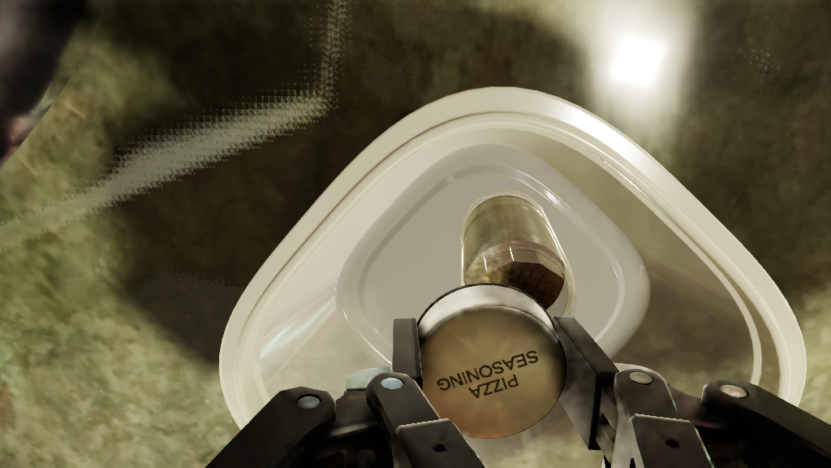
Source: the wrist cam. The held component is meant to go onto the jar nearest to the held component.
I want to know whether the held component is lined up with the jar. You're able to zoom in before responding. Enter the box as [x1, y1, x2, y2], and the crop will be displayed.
[340, 108, 700, 468]
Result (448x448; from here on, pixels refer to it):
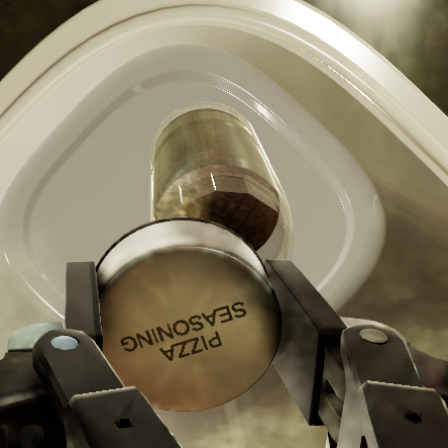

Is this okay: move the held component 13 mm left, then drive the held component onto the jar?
Not yet. That move goes the wrong way. Swing the held component's back end 5 deg left, pivoting on its leading end. Shift the held component 13 mm right. Then push it straight on.
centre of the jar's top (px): [224, 249]
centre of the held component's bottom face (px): [178, 300]
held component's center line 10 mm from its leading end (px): [183, 322]
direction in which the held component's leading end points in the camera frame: [0.01, -0.31, 0.95]
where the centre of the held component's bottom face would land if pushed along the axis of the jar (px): [176, 256]
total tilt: 5 deg
